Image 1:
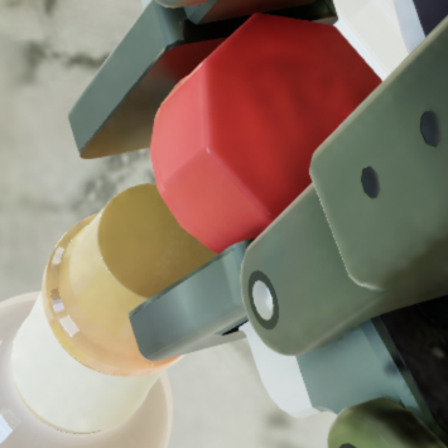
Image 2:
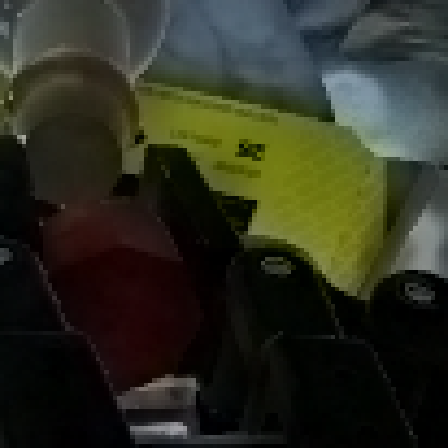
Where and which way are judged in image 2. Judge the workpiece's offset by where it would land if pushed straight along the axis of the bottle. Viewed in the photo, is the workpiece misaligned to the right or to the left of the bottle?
Right
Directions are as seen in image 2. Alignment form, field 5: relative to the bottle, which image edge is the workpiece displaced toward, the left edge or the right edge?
Right edge
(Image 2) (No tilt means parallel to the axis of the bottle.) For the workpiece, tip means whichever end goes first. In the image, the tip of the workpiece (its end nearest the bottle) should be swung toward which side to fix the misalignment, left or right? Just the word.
right
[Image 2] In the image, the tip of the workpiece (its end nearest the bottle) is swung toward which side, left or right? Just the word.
left
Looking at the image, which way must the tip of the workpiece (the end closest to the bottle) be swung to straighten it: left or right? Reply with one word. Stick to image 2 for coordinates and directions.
right
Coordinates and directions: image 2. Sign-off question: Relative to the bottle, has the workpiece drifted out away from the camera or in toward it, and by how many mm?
Out away from the camera, 0.9 mm
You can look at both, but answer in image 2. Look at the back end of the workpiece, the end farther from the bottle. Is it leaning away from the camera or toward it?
Toward it
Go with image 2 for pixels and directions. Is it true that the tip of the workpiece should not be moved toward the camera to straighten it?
No
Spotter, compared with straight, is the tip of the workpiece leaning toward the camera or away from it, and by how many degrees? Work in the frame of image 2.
Away from the camera, 3°
